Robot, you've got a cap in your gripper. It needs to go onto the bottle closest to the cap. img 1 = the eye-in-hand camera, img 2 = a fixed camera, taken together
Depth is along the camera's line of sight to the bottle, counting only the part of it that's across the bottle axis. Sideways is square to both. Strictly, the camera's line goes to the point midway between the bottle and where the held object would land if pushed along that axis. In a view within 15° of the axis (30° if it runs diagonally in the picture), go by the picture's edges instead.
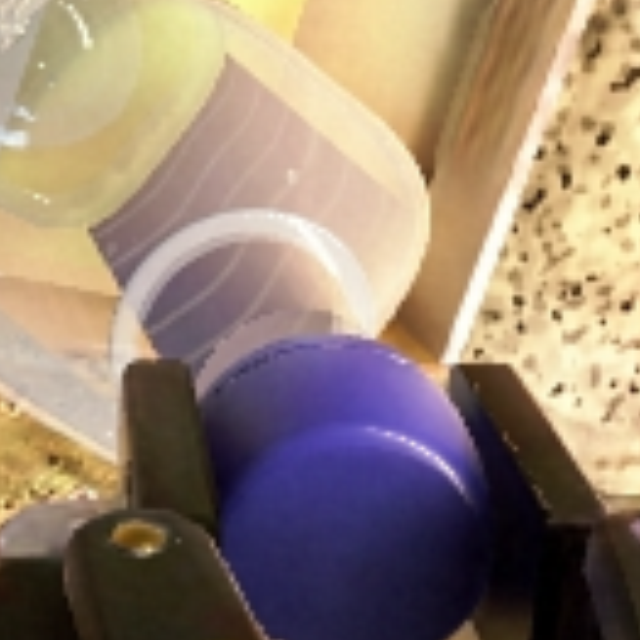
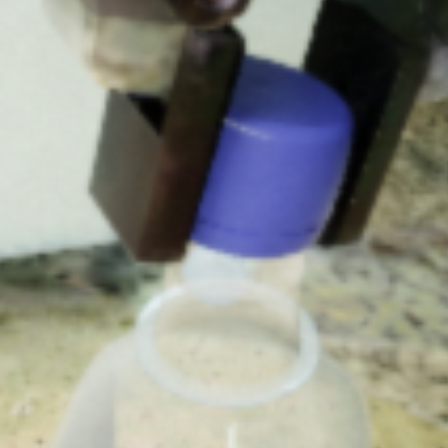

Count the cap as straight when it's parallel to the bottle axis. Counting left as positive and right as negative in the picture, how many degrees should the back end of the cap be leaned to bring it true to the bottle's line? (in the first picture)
-9°
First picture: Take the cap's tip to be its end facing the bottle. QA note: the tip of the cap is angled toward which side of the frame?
Right
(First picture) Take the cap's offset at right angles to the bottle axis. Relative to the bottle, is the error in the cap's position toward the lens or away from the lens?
Away from the lens
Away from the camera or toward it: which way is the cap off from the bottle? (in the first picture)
away
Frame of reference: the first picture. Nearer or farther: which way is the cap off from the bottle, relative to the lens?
Farther
